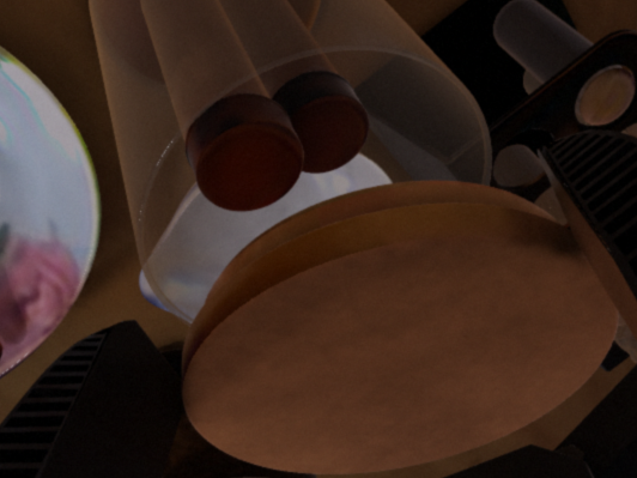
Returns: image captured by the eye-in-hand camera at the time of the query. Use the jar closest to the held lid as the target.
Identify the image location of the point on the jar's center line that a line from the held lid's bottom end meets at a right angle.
(365, 280)
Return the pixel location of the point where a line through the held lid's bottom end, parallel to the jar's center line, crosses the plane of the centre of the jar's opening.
(355, 233)
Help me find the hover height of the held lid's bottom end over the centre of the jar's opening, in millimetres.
28
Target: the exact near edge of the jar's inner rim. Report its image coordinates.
(255, 75)
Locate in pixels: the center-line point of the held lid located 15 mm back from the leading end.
(404, 356)
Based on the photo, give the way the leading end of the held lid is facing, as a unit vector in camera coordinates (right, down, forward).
[-0.19, -0.67, 0.71]
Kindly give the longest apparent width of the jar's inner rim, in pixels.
365
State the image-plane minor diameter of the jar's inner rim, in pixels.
269
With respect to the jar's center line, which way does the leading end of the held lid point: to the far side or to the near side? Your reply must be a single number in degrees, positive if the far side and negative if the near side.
-6.2
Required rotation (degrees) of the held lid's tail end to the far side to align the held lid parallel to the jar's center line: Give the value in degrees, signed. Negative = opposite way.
-6.2
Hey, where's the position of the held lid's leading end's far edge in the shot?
(437, 379)
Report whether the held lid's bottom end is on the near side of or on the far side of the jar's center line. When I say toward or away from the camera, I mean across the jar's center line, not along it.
far side
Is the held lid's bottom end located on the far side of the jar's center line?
yes
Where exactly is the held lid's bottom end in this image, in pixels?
(393, 302)
